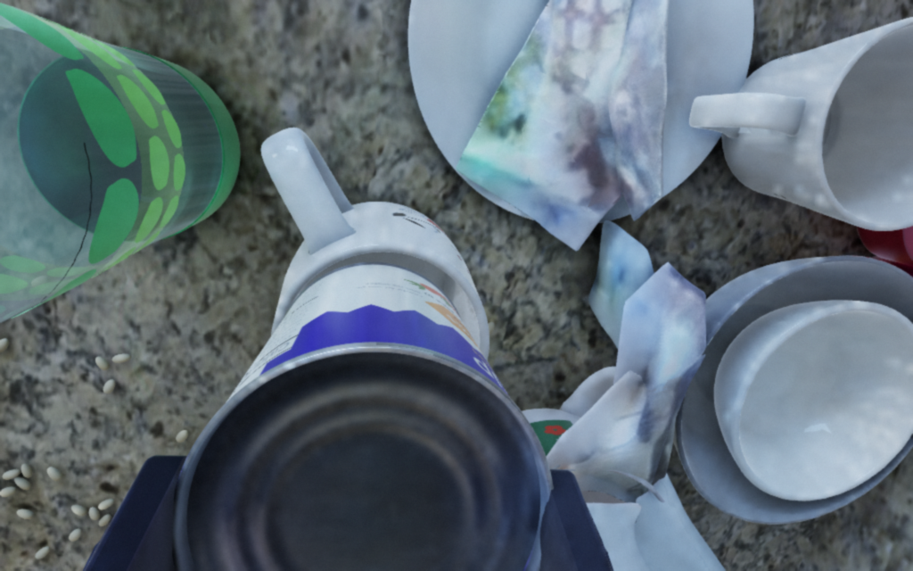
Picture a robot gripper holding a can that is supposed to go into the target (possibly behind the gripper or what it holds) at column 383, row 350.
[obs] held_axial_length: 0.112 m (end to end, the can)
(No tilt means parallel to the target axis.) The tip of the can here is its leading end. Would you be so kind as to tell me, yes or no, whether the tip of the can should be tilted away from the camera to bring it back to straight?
No
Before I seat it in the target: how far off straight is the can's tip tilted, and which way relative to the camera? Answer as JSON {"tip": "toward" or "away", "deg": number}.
{"tip": "away", "deg": 5.9}
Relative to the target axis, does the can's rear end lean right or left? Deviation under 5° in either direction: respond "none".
none
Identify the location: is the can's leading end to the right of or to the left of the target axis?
left
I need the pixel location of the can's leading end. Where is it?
(373, 355)
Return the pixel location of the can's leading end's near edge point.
(368, 261)
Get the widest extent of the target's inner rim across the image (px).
204
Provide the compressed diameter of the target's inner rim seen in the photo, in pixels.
185
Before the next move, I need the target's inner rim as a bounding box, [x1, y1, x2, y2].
[278, 251, 482, 437]
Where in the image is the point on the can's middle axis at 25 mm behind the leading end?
(373, 377)
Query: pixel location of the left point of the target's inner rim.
(278, 357)
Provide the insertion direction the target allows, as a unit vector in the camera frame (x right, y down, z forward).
[-0.16, -0.28, 0.95]
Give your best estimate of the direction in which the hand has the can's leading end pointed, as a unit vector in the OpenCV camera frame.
[-0.14, -0.18, 0.97]
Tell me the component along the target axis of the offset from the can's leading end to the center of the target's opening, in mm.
5.7
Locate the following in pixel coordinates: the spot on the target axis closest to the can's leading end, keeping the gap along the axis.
(383, 355)
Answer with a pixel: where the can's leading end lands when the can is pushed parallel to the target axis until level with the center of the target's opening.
(373, 350)
